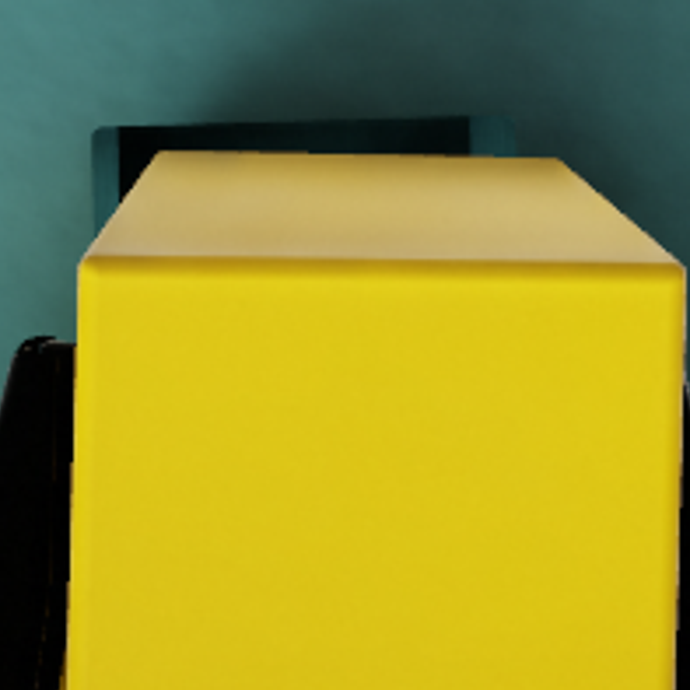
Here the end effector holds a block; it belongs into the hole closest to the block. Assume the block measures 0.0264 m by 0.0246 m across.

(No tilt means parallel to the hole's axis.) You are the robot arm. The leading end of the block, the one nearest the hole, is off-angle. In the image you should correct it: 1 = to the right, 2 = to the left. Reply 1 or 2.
2
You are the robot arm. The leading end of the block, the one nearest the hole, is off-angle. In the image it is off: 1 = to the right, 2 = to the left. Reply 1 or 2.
1
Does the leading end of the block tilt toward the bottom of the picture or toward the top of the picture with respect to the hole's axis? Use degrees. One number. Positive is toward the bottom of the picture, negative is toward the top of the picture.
0
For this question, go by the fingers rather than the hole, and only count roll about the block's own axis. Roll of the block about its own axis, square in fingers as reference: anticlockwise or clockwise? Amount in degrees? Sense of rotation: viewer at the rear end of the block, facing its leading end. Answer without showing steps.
1 deg clockwise
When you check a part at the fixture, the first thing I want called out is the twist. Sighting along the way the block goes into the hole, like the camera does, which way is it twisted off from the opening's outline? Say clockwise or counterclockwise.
clockwise
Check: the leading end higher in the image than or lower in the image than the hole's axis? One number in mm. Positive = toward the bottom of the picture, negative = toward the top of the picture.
1
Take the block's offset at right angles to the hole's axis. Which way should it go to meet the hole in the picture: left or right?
Left
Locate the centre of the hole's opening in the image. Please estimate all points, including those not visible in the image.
(310, 318)
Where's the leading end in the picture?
(354, 341)
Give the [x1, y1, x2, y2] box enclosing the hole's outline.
[91, 114, 523, 527]
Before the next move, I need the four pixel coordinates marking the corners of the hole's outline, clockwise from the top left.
(91, 127), (515, 114), (523, 504), (98, 527)
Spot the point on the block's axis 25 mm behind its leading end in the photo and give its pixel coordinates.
(364, 422)
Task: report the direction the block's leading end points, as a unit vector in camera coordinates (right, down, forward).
[-0.11, 0.00, 0.99]
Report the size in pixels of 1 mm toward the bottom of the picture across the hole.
15.3
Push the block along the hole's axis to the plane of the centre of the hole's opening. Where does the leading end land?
(354, 338)
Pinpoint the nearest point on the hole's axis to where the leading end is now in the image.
(310, 321)
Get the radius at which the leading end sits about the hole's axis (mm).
3
